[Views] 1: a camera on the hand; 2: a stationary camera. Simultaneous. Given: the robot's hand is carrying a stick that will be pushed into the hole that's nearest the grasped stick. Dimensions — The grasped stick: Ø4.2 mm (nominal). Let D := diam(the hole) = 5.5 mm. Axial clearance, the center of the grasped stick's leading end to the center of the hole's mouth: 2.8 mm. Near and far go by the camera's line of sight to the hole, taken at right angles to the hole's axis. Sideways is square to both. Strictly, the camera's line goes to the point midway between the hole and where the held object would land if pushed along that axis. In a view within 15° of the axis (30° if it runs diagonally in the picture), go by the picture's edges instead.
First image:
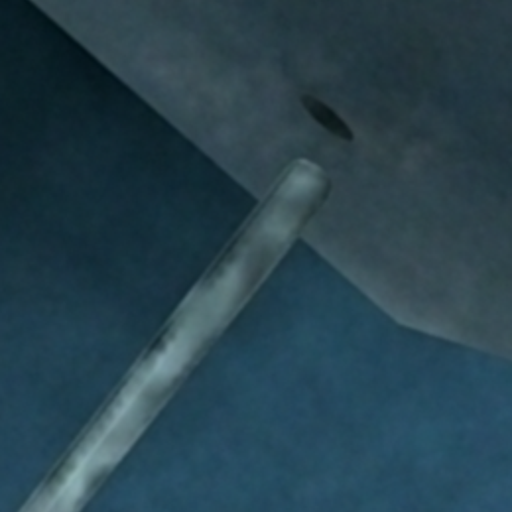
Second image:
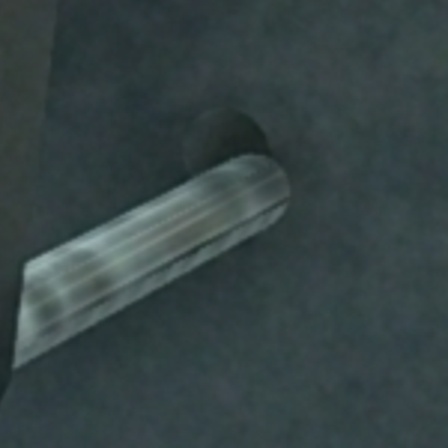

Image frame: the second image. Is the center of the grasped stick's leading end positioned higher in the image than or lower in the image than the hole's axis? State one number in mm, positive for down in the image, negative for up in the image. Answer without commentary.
2.6

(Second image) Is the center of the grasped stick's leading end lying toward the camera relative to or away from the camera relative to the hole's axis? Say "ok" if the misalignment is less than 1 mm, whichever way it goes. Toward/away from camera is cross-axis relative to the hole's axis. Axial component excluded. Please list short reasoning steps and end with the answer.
The second image: leading end at [260, 187], hole at [226, 154]
The first image: leading end at [318, 169], hole at [326, 117]
Let g be the gap along the axis, d the offset away from the second image's camera, and s the offset downward in the second image
s ≈ 2.6 mm
In the second image it looks -1.0 mm out along the axis: 0.4 g + 0.92 d - 0.01 s = -1.0
In the first image it looks 3.3 mm out along the axis: 0.97 g + 0.24 s = 3.3
Solving: g = 2.8 mm, d = -2.3 mm
So: Toward

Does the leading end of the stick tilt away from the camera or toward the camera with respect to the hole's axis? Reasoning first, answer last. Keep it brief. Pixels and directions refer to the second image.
Leading end at [260, 187]
30 mm back along its center line: [76, 285]
If it were straight, that would be at [57, 289]
The difference has a component of 18.3 px toward the camera
At about 17.38 px/mm, that's 18.3 / 17.38 = 1.1 mm
Its back end leans asin(1.1 / 30) = 2° that way, so its leading end points away from the camera
So: Away
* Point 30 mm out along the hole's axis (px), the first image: [85, 407]
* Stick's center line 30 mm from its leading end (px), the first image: [97, 450]
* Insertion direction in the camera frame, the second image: [0.26, -0.28, 0.92]
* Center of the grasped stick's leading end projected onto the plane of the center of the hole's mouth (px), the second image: [277, 178]
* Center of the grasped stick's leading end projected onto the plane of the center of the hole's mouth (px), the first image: [341, 141]

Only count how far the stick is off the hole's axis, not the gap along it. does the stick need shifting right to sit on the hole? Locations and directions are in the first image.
no
